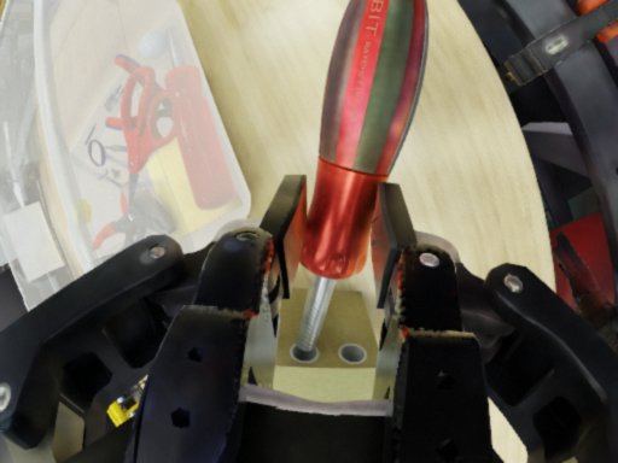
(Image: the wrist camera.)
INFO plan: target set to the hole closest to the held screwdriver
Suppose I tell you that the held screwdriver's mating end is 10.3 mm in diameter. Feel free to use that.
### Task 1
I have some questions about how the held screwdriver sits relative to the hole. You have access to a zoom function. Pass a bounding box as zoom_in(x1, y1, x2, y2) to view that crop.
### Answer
zoom_in(260, 250, 390, 380)
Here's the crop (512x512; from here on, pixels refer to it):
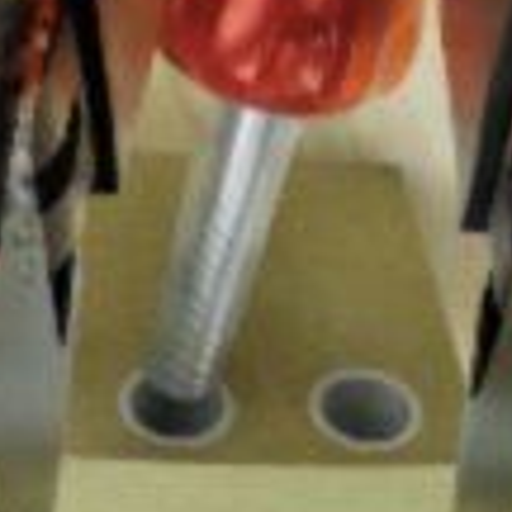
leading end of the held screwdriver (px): [180, 372]
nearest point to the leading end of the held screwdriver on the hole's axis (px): [179, 381]

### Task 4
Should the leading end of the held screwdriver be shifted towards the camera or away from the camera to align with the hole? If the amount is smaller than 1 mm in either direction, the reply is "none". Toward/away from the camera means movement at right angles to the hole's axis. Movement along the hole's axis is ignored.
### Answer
towards
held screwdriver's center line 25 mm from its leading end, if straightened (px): [199, 221]
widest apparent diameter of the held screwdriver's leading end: 79 px
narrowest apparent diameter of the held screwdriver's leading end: 57 px
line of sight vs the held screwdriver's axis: 43°
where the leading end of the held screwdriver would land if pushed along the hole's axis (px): [178, 394]

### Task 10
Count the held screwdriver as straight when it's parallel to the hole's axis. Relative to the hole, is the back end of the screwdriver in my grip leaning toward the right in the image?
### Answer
Yes
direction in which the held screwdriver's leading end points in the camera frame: [-0.19, 0.88, 0.43]
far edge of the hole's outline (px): [181, 371]
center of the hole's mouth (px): [176, 403]
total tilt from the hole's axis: 6°
